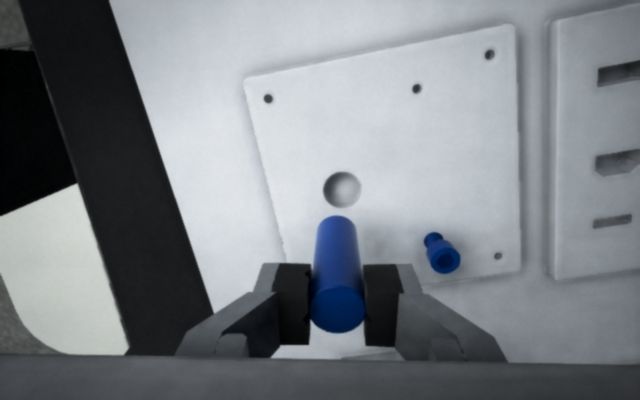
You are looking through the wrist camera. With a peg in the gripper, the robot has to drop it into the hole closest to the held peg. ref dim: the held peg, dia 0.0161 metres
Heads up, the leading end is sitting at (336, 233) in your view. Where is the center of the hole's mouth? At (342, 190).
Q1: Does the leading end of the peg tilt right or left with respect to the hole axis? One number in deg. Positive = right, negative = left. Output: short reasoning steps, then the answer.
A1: Leading end at (336, 233)
30 mm back along its center line: (336, 273)
If it were straight, that would be at (337, 271)
The difference has a component of 0.4 px left
At about 3.09 px/mm, that's 0.4 / 3.09 = 0.1 mm
Its rear end leans asin(0.1 / 30) = 0° that way
So: 0
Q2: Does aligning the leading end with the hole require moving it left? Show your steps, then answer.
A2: Leading end at (336, 233), hole at (342, 190)
Gap along the axis ≈ 23.6 mm
Pushed straight in, it lands at (336, 212)
Its miss has a component of 7.1 px left
Scale that way ≈ 2.2 px/mm
Offset = 7.1 / 2.2 = 3.2 mm
So: No
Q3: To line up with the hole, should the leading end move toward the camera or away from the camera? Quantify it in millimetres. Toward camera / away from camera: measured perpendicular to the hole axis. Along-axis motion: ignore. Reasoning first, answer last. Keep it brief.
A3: Leading end at (336, 233), hole at (342, 190)
Gap along the axis ≈ 23.6 mm
Pushed straight in, it lands at (336, 212)
Its miss has a component of 21.5 px away from the camera
Scale that way ≈ 2.07 px/mm
Offset = 21.5 / 2.07 = 10.4 mm
So: Toward, 10.4 mm
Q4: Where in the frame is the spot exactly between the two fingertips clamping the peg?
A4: (336, 280)
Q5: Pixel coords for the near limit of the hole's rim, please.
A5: (341, 171)
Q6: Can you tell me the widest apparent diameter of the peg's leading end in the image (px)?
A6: 40 px
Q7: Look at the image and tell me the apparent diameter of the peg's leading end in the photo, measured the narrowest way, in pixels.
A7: 36 px
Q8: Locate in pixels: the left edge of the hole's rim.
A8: (323, 191)
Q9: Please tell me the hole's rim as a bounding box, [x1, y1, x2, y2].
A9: [323, 172, 361, 208]
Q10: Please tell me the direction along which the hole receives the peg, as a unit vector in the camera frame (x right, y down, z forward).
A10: [0.04, -0.33, 0.94]
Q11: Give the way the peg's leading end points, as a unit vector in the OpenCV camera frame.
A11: [0.04, -0.35, 0.94]
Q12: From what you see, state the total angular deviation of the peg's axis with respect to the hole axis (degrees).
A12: 1 degree
